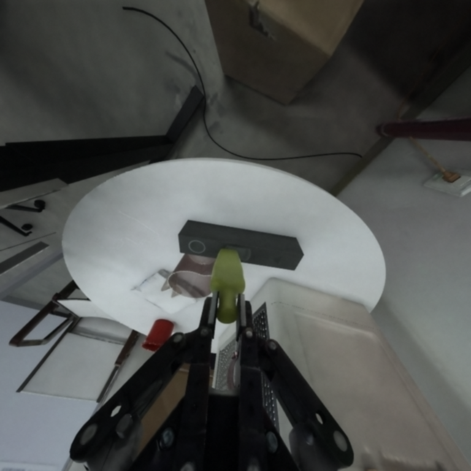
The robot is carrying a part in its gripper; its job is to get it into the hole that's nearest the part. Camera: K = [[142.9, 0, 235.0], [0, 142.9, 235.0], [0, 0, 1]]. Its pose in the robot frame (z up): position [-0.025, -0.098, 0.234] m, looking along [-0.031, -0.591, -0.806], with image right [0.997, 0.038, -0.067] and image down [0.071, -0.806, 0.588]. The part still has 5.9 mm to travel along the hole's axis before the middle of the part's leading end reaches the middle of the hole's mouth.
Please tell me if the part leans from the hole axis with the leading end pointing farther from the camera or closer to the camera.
Farther
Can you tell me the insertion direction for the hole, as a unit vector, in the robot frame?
[0.00, 0.00, -1.00]
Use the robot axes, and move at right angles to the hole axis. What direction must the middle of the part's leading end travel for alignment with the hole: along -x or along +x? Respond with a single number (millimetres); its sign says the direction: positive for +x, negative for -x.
15.7
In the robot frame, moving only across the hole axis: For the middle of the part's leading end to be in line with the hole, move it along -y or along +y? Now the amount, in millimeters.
Can't tell exactly from this view: somewhere between 4.0 mm -y and 6.0 mm +y. A closer look or another angle would help.
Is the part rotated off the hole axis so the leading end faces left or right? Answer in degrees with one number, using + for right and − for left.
-5
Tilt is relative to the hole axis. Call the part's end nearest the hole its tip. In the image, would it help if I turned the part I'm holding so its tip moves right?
Yes
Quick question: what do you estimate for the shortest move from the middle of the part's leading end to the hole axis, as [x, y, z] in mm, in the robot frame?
[15.7, 0.0, 0.0]
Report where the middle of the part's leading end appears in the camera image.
(228, 255)
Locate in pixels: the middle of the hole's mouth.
(237, 253)
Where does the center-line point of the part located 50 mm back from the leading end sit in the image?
(227, 272)
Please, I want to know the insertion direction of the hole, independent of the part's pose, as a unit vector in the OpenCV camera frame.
[0.07, -0.59, 0.81]
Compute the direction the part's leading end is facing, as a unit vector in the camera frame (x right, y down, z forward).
[-0.04, -0.36, 0.93]
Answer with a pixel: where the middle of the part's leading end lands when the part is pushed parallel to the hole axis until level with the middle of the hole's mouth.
(228, 252)
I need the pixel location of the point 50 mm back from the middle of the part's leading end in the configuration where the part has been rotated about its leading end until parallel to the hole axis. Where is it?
(224, 279)
